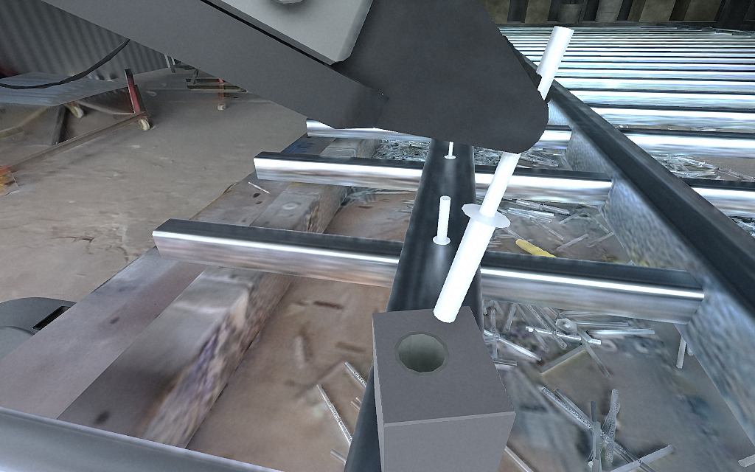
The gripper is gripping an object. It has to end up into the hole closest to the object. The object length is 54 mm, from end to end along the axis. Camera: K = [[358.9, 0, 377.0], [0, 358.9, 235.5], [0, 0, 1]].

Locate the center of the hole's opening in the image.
x=421, y=352

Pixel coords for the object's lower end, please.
x=444, y=314

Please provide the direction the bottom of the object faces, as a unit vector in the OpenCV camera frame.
[-0.22, 0.85, 0.48]

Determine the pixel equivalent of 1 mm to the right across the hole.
4.3

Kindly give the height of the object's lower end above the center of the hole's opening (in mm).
13.2

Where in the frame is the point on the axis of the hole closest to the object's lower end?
x=424, y=311

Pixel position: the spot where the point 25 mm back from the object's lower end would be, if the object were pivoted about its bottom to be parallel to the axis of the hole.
x=456, y=211

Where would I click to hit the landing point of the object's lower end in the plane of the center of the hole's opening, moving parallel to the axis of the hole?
x=439, y=355

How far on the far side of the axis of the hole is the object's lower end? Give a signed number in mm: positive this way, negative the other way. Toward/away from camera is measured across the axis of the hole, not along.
-0.3

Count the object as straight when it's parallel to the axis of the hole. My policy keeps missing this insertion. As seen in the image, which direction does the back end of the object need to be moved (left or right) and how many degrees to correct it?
Left, 13 degrees

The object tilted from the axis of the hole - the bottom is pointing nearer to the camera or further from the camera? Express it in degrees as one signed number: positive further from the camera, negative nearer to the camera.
-6

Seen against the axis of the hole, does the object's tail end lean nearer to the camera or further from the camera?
further
